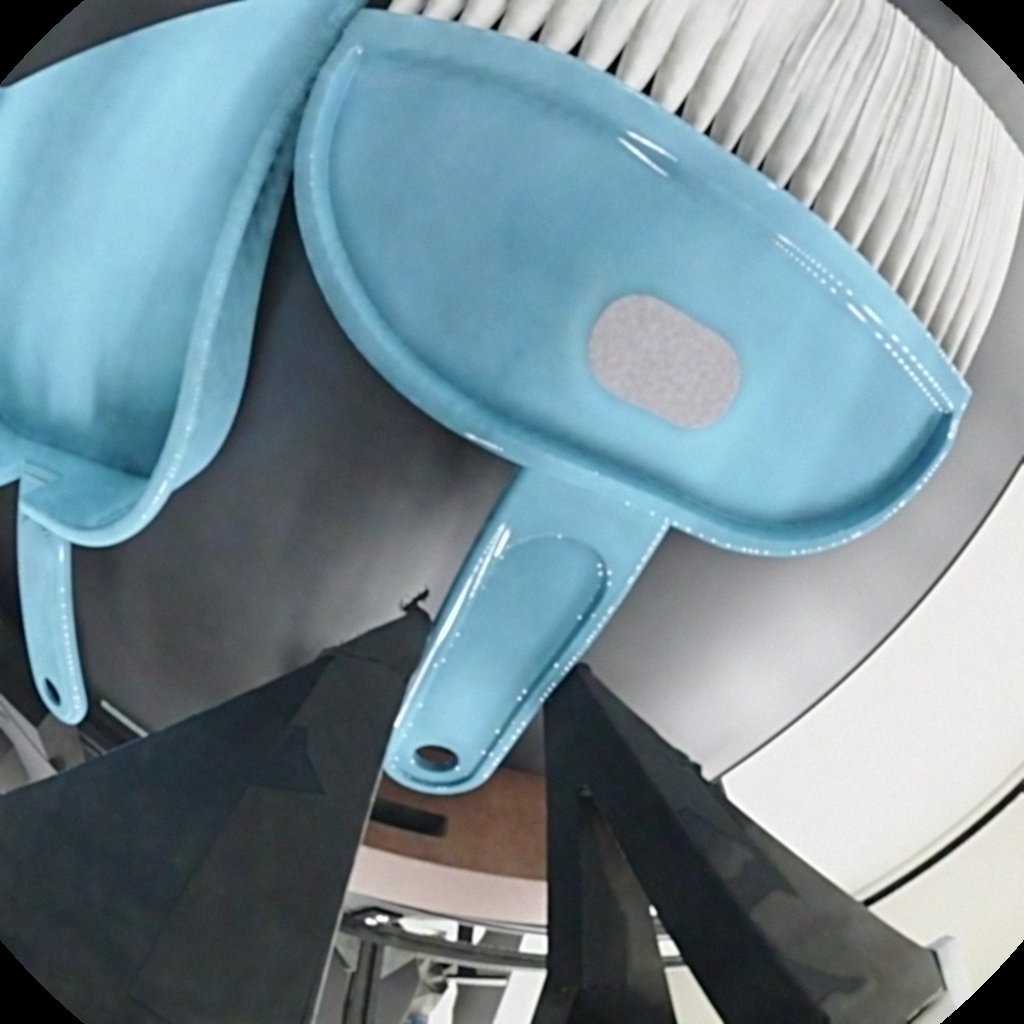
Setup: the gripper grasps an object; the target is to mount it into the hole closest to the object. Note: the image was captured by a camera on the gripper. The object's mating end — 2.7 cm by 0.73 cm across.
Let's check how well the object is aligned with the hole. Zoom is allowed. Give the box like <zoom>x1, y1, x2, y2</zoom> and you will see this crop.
<zoom>200, 430, 690, 920</zoom>
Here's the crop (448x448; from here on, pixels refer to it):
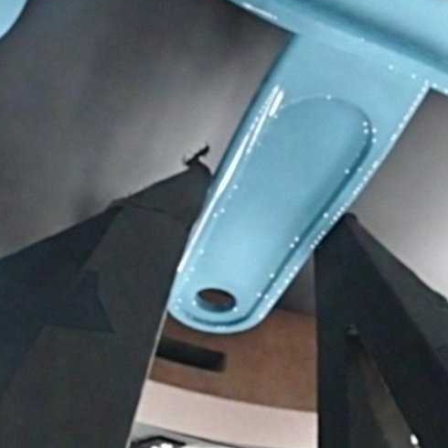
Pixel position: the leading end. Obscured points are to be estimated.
[198, 320]
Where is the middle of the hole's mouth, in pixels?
[181, 352]
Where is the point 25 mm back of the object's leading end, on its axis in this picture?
[231, 271]
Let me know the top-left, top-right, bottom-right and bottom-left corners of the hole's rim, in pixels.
[141, 329], [224, 352], [221, 373], [135, 350]
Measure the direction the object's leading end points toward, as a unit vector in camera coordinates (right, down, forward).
[-0.44, 0.83, 0.35]
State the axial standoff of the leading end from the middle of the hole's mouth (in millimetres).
24.3
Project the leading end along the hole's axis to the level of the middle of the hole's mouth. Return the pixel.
[181, 353]
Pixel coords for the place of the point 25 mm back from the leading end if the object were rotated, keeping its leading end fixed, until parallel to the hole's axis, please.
[224, 271]
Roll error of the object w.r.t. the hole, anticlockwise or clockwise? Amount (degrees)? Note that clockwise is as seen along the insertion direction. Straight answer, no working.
0°
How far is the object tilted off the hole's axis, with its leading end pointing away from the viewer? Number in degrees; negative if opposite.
-3
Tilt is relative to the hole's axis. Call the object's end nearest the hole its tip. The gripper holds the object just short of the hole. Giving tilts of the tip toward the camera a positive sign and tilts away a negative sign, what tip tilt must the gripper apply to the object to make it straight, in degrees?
-3°
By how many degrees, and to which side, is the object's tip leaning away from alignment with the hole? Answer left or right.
4 degrees, left
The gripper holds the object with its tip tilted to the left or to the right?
The tip is tilted to the left.
